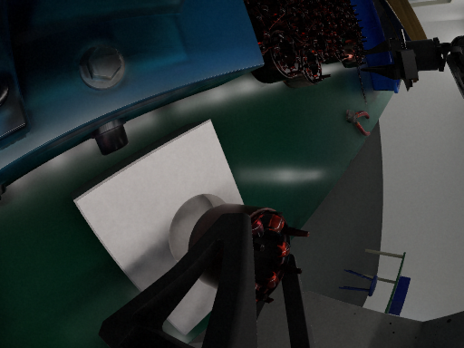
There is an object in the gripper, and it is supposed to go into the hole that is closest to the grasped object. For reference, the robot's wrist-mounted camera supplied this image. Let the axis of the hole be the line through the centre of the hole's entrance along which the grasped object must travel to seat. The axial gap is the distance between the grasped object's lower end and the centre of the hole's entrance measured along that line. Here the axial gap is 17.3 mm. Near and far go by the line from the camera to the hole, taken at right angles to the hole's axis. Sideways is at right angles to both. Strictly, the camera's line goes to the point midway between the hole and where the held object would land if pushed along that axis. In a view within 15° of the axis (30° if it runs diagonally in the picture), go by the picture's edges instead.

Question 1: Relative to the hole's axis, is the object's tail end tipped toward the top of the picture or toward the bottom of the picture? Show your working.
Leading end at [220, 244]
30 mm back along its center line: [262, 256]
If it were straight, that would be at [260, 260]
The difference has a component of 4.3 px toward the top of the picture
At about 2.01 px/mm, that's 4.3 / 2.01 = 2.1 mm
Its tail end leans asin(2.1 / 30) = 4° that way, so its leading end points toward the bottom of the picture
Final answer: Up
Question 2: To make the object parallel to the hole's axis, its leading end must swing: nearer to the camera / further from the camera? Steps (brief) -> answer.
If it were straight, the object would be seen about 44° from end-on
It's seen about 47° from end-on
Its tail end leans 47 - 44 = 3° further from the camera, so its leading end points nearer to the camera
Final answer: Further
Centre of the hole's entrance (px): [203, 233]
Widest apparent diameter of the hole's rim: 78 px
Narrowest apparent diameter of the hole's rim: 61 px
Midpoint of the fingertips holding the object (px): [263, 237]
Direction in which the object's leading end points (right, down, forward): [-0.73, 0.00, 0.68]
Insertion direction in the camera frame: [-0.68, -0.05, 0.73]
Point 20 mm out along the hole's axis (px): [224, 241]
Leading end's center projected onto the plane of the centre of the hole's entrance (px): [202, 237]
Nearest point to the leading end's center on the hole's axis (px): [221, 240]
